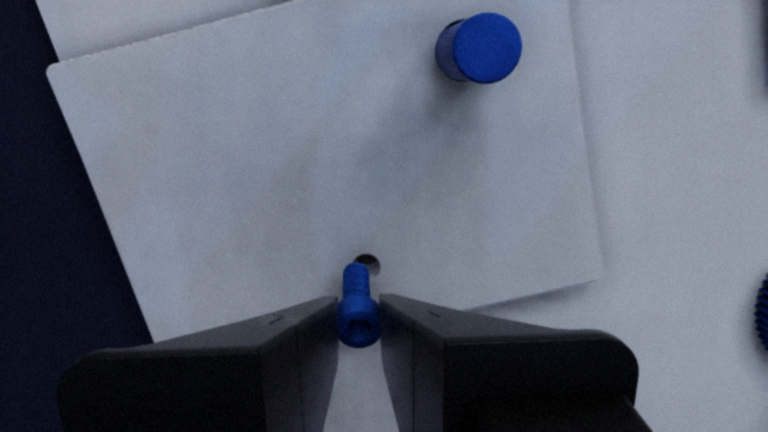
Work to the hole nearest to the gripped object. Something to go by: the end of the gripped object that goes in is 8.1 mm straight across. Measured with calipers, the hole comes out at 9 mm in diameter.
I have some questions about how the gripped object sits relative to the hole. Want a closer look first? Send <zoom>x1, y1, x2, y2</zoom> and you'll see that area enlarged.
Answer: <zoom>300, 210, 440, 350</zoom>
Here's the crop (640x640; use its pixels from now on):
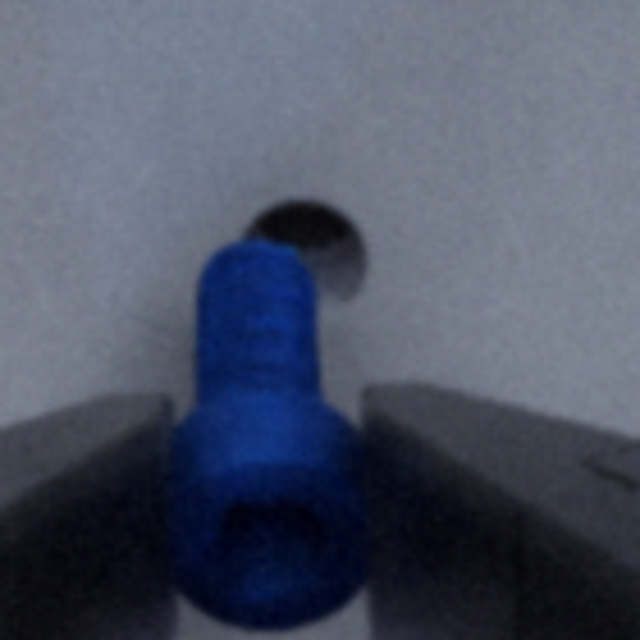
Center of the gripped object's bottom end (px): (256, 288)
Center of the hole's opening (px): (301, 263)
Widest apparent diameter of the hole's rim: 127 px
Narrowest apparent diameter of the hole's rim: 119 px
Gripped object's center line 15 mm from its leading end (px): (264, 418)
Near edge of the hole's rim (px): (305, 202)
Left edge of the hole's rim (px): (237, 258)
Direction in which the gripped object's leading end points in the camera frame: [-0.08, -0.44, 0.89]
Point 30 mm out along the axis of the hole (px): (292, 452)
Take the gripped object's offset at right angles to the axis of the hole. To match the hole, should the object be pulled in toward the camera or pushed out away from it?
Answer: Pushed out
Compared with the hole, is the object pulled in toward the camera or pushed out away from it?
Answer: Pulled in
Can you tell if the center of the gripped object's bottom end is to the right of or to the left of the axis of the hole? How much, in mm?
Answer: Left, 3 mm
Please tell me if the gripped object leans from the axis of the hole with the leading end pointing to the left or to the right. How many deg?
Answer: Left, 4.3°
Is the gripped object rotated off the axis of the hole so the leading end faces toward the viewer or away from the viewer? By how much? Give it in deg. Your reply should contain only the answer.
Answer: Toward, 9.7°
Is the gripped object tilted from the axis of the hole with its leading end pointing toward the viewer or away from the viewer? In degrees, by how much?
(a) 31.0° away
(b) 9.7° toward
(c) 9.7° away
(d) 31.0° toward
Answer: b
